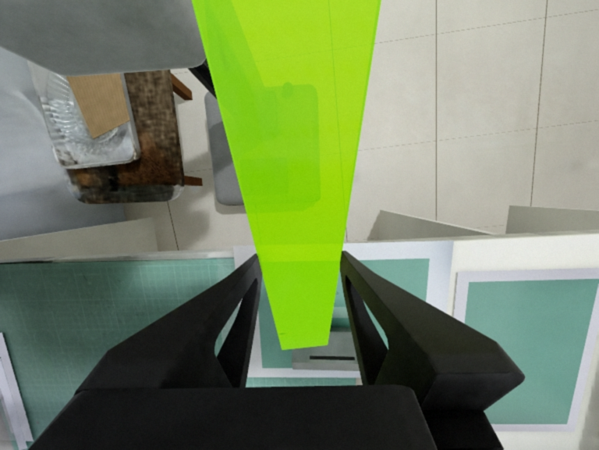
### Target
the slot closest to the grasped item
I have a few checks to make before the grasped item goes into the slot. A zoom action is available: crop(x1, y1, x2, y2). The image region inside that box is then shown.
crop(220, 230, 380, 390)
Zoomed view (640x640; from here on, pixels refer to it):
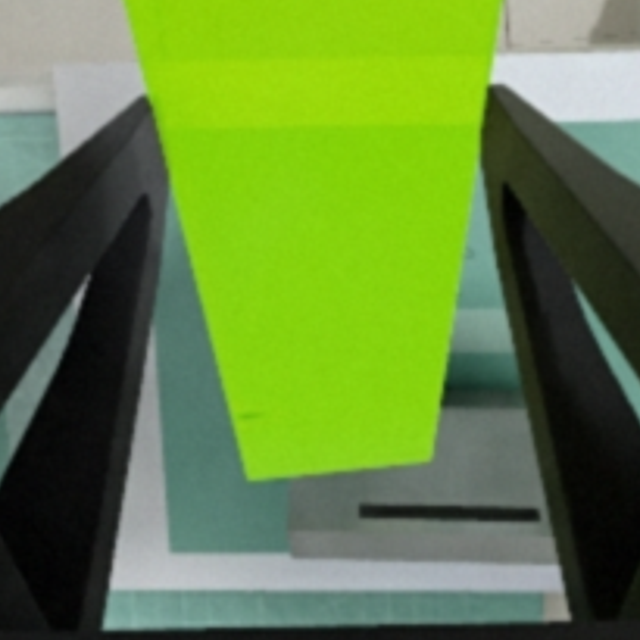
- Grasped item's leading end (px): (339, 465)
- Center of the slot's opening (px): (449, 513)
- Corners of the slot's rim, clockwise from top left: (359, 503), (538, 507), (541, 522), (359, 518)
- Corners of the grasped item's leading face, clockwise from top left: (248, 469), (427, 450), (429, 462), (249, 481)

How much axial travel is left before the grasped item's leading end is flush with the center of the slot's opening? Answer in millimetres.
Can't tell exactly at this size: about 0 to 26 mm. A closer look would help.
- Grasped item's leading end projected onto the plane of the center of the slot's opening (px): (340, 490)
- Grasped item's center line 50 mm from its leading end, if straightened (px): (335, 387)

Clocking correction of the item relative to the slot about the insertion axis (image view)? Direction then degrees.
CW 6.4 deg

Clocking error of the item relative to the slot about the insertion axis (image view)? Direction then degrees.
CCW 6.4 deg

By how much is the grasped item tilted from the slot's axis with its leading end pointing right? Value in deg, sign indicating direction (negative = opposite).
0.1

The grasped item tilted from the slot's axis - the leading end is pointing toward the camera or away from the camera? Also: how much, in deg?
Toward, 0.9 degrees

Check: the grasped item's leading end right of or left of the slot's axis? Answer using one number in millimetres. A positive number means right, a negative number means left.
-30.8

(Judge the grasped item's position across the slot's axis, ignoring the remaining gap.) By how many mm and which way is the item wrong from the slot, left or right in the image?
30.8 mm left
